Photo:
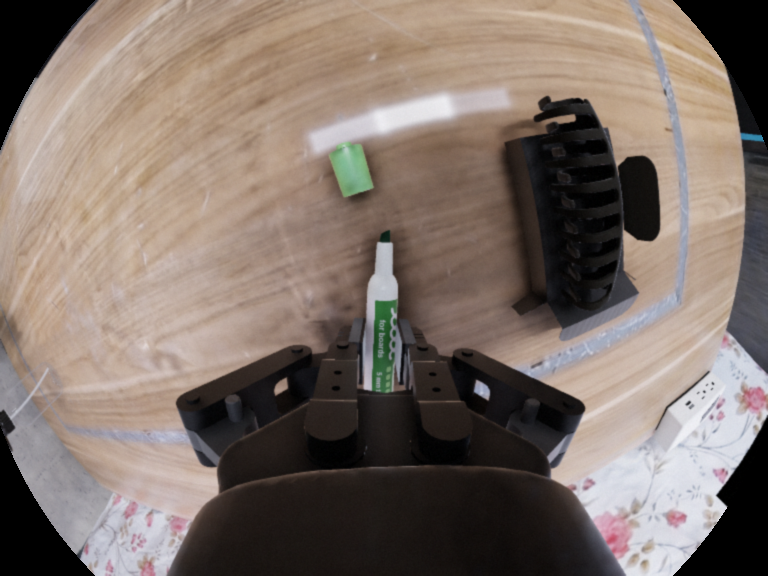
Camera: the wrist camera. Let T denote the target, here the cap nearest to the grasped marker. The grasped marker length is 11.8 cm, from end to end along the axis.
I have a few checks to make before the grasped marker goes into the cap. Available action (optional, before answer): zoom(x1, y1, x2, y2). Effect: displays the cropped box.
zoom(320, 140, 470, 290)
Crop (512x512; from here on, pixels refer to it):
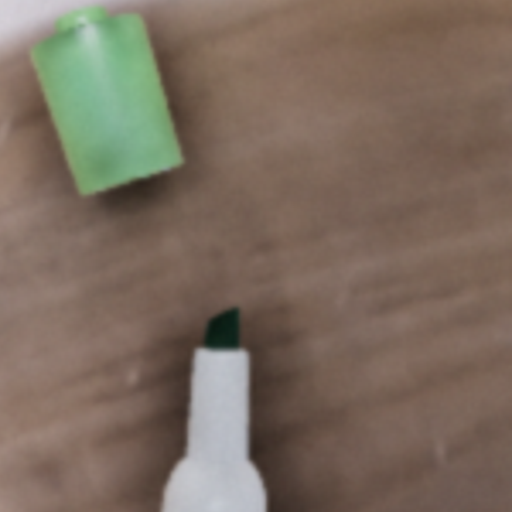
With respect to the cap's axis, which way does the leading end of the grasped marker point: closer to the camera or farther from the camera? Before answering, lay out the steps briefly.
If it were straight, the grasped marker would be seen about 98° from end-on
It's seen about 91° from end-on
Its tail end leans 98 - 91 = 7° closer to the camera, so its leading end points farther from the camera
=> Farther
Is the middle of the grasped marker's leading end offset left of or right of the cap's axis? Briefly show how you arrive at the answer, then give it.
Leading end at (229, 306), cap at (132, 179)
Gap along the axis ≈ 22.3 mm
Pushed straight in, it lands at (185, 163)
Its miss has a component of 55.4 px right
Scale that way ≈ 6.89 px/mm
Offset = 55.4 / 6.89 = 8.0 mm
=> Right
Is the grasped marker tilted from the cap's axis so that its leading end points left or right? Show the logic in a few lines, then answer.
Leading end at (229, 306)
20 mm back along its center line: (223, 439)
If it were straight, that would be at (266, 430)
The difference has a component of 43.8 px left
At about 6.56 px/mm, that's 43.8 / 6.56 = 6.7 mm
Its tail end leans asin(6.7 / 20) = 20° that way, so its leading end points right
=> Right
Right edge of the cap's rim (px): (163, 169)
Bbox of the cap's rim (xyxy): [100, 170, 162, 189]
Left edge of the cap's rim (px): (100, 189)
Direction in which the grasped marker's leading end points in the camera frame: [0.04, -0.97, -0.23]
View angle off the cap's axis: 89°
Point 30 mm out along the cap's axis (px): (192, 369)
